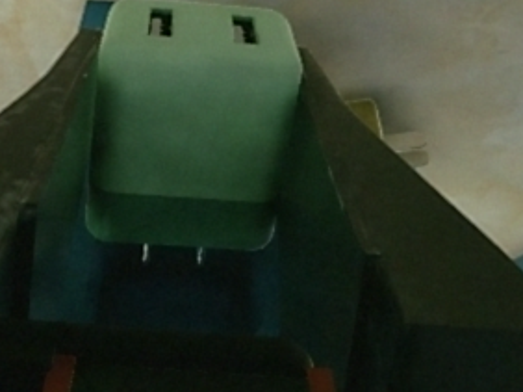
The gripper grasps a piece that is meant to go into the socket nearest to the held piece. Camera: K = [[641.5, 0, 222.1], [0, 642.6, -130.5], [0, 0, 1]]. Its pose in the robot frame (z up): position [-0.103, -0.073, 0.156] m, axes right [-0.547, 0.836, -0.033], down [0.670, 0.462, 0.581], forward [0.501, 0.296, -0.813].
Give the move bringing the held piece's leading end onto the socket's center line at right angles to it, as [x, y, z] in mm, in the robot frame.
[-0.7, 1.4, -1.8]
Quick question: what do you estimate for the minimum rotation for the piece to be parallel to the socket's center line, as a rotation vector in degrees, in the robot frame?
[-10, 19, 1]
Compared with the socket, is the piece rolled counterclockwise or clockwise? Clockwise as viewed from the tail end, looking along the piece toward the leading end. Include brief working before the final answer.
Across its leading end, its midline runs from (142, 259) to (202, 262)
Matched to the socket, that would run from (142, 258) to (202, 263)
So it's rolled about 2° counterclockwise
So: Counterclockwise
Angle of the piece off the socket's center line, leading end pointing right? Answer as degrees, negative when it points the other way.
-1
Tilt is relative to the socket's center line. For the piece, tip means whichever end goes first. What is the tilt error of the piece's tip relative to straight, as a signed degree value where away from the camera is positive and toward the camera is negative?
-21°
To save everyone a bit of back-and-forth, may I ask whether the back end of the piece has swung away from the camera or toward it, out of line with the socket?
Away
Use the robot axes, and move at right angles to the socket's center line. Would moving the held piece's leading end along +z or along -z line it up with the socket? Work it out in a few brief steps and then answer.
Move right ≈ 1.5 mm, along [-0.46, 0.88, 0.03]
Move to the far side ≈ 1.8 mm, along [-0.02, 0.03, -1.00]
z: 1.5 × 0.03 + 1.8 × -1.0 = -1.8 mm
So: -z
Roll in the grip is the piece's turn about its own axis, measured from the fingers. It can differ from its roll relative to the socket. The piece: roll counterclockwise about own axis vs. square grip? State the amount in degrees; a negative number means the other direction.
1
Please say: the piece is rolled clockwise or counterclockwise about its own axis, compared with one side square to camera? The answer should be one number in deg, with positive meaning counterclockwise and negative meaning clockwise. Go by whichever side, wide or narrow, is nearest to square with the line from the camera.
5
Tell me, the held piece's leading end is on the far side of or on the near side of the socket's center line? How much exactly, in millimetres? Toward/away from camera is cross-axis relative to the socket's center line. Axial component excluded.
1.8 mm to the near side
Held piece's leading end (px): (172, 261)
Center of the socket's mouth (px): (178, 266)
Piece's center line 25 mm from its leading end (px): (184, 171)
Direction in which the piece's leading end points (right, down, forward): [-0.12, 0.96, 0.24]
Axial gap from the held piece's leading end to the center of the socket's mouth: 6.8 mm
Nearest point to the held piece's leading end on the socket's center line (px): (180, 253)
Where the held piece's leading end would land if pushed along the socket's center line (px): (171, 273)
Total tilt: 21°
